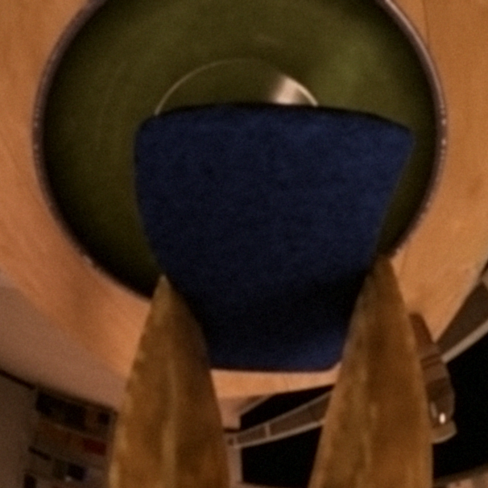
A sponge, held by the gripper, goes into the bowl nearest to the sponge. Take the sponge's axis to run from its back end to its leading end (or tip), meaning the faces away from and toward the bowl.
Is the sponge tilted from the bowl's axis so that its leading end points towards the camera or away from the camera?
Away
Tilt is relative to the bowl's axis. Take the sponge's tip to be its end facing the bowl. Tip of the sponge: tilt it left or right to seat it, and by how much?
Left by 5°
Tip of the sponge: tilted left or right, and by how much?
Right by 5°
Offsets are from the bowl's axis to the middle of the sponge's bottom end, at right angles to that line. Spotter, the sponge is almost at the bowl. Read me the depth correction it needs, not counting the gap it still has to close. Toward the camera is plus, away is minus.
+19 mm
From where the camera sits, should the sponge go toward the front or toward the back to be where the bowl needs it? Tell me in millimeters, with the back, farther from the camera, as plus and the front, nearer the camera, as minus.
-19 mm
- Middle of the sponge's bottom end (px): (272,258)
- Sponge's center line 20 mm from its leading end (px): (272,297)
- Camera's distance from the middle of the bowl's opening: 10.7 cm
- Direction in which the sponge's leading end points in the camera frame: [0.04, -0.63, 0.77]
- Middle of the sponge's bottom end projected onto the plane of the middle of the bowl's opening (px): (266,220)
